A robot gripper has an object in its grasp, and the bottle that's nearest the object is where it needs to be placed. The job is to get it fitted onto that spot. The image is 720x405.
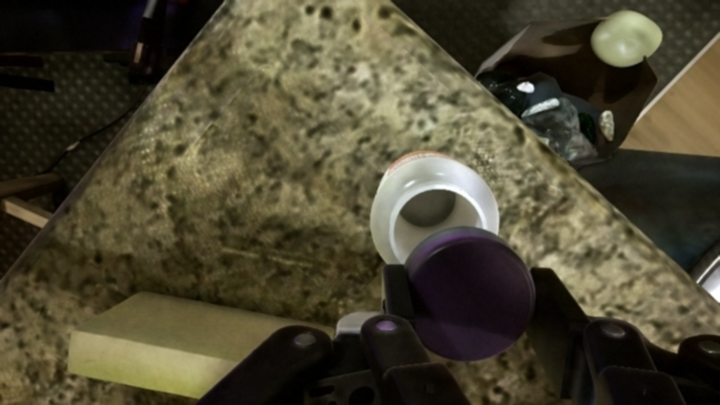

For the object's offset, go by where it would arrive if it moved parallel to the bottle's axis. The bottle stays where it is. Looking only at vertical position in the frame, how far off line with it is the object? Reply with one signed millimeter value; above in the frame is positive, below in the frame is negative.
-13.3 mm

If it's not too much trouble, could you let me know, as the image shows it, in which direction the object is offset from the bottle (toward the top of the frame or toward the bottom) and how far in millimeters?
Toward the bottom of the frame, 13.3 mm

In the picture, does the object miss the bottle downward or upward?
It misses downward in the picture.

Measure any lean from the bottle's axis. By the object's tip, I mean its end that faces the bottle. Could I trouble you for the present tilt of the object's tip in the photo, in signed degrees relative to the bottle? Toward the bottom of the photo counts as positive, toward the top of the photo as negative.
-5°

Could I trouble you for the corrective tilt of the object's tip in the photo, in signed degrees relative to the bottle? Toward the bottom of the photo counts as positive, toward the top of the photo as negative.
+5°

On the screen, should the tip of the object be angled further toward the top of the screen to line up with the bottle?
No

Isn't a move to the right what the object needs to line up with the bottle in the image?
No

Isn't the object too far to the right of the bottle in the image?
Yes

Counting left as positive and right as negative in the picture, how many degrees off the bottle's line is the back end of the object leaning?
-4°
